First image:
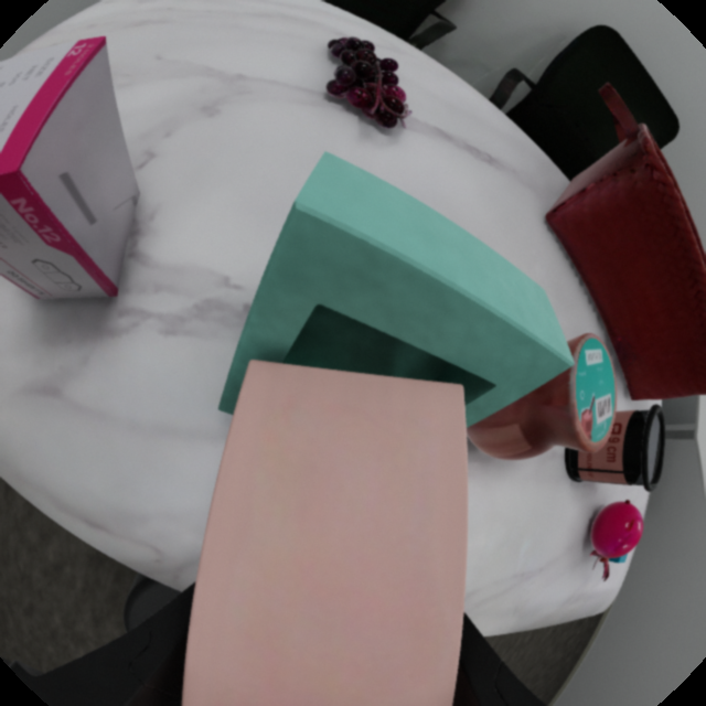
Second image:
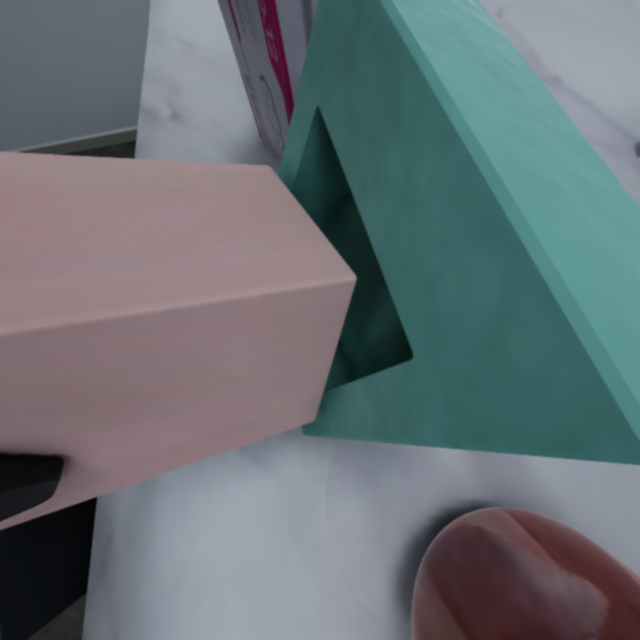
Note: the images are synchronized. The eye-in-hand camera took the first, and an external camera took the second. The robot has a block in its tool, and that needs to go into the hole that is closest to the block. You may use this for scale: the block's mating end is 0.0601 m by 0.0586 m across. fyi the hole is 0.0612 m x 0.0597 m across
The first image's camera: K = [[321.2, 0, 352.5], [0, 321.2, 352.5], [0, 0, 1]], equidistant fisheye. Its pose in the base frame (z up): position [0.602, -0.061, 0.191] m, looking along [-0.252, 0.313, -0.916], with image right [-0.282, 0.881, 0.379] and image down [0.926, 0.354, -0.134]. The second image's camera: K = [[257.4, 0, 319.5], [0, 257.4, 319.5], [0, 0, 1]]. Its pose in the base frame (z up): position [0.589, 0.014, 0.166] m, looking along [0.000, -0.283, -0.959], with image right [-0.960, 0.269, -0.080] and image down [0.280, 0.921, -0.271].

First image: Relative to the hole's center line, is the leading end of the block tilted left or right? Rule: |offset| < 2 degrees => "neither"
neither
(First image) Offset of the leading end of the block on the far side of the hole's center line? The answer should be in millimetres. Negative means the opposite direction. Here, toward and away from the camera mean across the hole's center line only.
7.7
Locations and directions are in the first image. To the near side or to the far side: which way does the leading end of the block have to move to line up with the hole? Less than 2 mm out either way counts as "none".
Near side
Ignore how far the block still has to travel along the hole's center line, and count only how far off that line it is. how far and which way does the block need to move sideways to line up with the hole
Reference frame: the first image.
4.7 mm right
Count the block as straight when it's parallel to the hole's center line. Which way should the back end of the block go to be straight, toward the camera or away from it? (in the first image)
Toward the camera, by 3°.
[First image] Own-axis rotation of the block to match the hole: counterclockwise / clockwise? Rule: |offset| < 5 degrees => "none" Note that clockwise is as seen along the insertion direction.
Clockwise
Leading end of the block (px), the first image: [352, 415]
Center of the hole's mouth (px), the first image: [368, 397]
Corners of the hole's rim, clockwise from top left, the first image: [317, 303], [499, 385], [394, 446], [258, 403]
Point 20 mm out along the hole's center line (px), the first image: [363, 454]
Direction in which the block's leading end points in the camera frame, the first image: [0.10, -0.81, 0.57]
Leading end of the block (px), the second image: [293, 295]
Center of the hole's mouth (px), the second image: [311, 284]
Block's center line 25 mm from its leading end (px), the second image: [211, 308]
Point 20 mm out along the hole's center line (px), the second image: [242, 290]
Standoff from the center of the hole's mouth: 3.1 mm
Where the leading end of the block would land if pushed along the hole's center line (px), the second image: [302, 295]
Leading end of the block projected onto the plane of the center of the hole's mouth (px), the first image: [353, 407]
